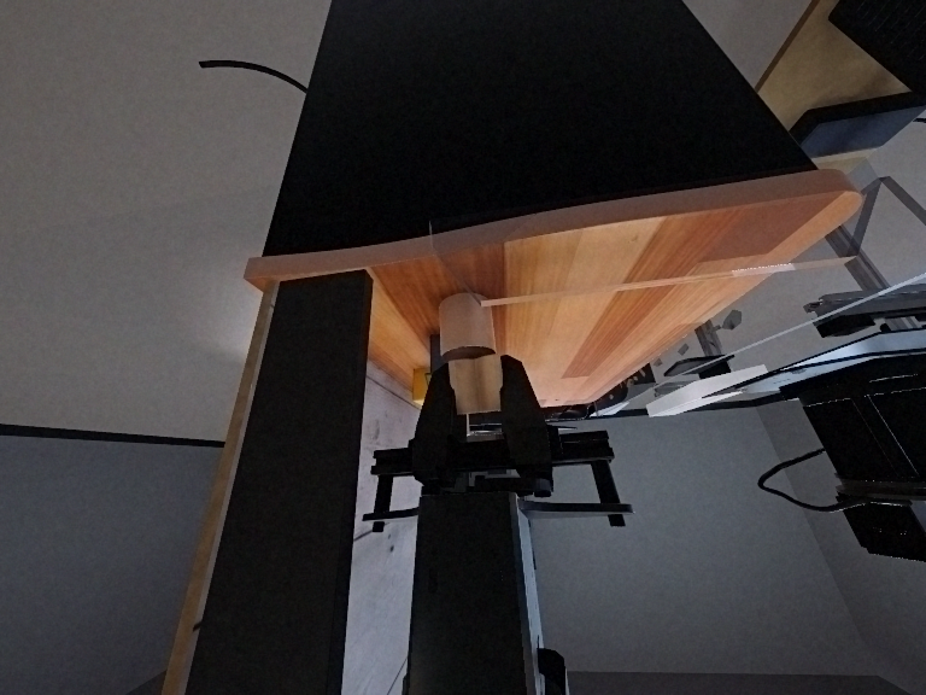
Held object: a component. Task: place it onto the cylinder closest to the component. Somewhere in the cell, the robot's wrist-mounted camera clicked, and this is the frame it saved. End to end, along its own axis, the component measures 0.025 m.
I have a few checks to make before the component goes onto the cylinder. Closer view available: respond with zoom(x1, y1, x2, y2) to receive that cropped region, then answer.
zoom(410, 290, 550, 430)
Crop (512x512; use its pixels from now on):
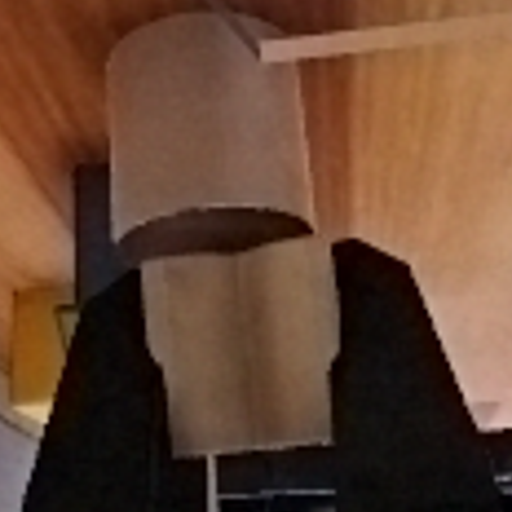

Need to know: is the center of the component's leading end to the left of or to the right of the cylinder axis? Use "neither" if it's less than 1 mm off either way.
Right

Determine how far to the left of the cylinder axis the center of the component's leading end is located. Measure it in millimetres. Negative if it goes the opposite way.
-4.0

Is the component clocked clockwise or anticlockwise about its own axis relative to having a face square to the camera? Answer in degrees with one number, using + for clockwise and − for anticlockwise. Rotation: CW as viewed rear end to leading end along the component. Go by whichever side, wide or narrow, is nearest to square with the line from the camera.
-8

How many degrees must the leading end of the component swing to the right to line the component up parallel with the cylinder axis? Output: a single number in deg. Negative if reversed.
2

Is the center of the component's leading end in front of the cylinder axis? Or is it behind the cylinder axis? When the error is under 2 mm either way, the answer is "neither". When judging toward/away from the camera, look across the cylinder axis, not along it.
In front

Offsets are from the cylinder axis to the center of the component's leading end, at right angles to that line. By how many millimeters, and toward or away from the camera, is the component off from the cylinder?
4.1 mm toward the camera.

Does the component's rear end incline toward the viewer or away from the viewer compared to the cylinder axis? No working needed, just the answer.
Away
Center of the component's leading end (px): [244, 261]
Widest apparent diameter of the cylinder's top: 203 px
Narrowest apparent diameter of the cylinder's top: 72 px
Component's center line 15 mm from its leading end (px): [257, 371]
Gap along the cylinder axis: 3.8 mm
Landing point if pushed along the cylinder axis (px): [242, 235]
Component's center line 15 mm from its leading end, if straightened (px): [253, 368]
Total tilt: 10 degrees
